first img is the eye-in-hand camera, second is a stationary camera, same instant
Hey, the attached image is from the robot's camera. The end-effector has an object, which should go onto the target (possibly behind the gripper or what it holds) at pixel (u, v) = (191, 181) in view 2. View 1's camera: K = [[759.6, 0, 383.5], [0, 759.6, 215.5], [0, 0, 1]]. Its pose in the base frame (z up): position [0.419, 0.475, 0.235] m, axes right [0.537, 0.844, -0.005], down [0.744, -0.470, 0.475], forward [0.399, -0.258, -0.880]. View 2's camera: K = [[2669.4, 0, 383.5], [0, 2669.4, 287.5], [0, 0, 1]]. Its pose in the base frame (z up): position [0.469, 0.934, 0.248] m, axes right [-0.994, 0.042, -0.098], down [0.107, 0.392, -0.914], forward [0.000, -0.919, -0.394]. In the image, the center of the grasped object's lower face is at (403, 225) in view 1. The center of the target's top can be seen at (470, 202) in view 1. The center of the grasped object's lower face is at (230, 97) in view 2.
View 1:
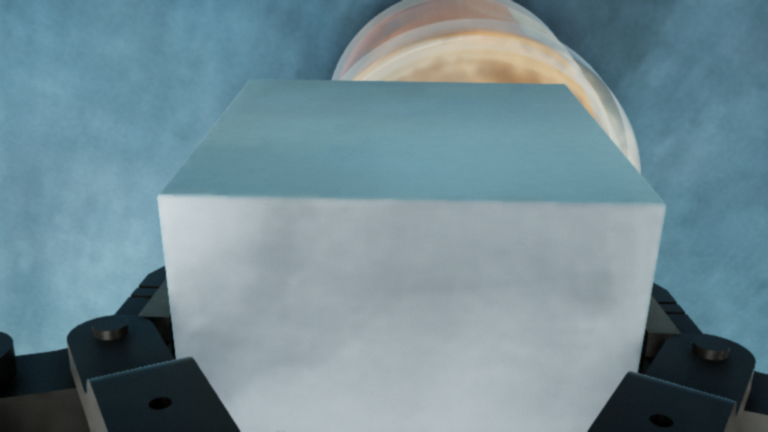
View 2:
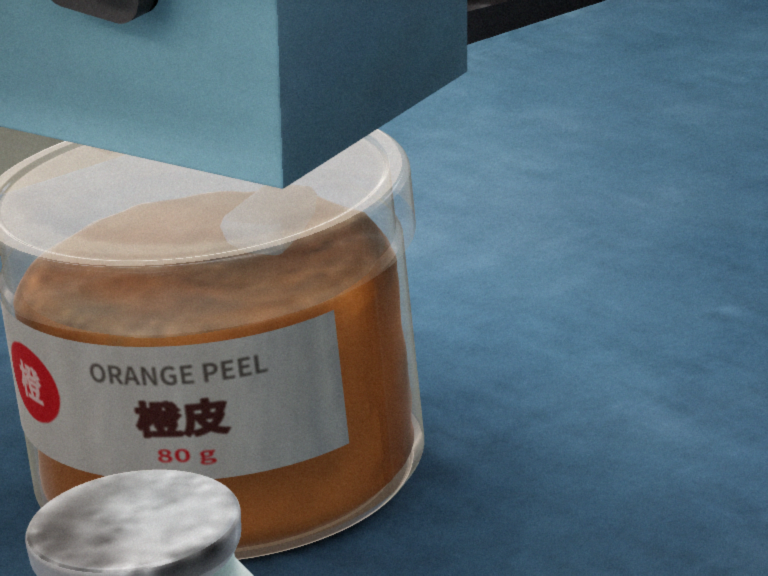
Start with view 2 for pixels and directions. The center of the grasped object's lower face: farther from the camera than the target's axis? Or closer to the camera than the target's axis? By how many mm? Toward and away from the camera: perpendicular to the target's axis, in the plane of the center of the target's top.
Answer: farther, 13.8 mm
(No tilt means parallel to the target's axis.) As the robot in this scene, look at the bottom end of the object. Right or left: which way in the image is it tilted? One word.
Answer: left
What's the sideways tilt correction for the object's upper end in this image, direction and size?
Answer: Left, 5°
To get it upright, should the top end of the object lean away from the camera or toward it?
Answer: away
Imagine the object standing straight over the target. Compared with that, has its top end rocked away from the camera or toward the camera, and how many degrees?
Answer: Toward the camera, 2 degrees.
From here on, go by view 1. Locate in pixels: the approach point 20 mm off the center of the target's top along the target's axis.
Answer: (478, 242)
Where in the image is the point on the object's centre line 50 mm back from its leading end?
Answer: (404, 339)
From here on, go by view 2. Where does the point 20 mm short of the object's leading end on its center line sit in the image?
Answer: (226, 1)
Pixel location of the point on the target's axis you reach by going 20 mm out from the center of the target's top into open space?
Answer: (178, 84)
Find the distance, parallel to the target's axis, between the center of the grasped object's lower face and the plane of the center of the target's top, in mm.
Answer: 11.5 mm
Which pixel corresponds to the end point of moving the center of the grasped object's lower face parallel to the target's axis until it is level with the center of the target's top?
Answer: (237, 151)
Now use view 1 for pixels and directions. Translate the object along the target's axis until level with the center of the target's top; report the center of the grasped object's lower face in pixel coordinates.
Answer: (403, 203)
